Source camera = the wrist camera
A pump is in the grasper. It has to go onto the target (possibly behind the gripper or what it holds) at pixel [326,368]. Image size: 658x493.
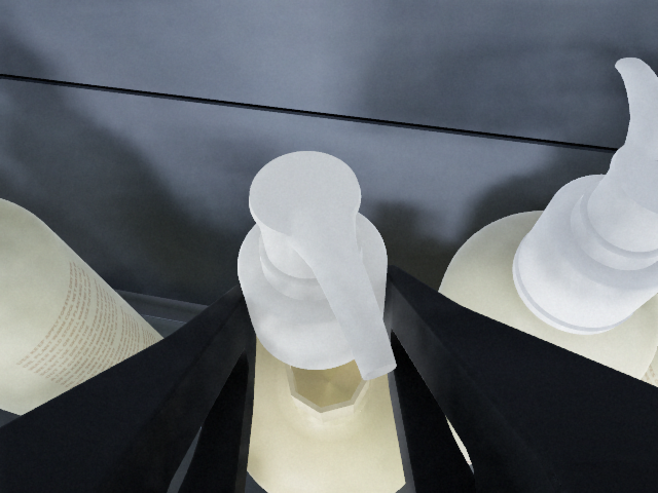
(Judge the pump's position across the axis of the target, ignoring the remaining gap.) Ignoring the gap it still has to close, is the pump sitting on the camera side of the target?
No
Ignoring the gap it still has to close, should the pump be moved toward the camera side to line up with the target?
Yes
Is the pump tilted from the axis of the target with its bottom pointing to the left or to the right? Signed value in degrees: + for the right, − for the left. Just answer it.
-1.4
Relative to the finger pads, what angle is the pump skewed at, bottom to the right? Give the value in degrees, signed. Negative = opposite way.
1.3
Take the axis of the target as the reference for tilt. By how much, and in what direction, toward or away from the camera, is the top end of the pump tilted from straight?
6.7° away from the camera
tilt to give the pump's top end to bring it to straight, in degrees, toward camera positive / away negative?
+6.7°
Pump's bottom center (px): (317, 306)
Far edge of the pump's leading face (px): (307, 252)
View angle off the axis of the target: 14.5 degrees
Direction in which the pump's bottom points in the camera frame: [0.04, 0.56, 0.83]
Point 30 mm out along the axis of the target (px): (320, 335)
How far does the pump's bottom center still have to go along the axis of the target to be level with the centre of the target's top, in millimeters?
Hard to tell when looking along the axis: roughly 23 to 39 mm. A look from the side would help.
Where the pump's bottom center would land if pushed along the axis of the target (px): (325, 352)
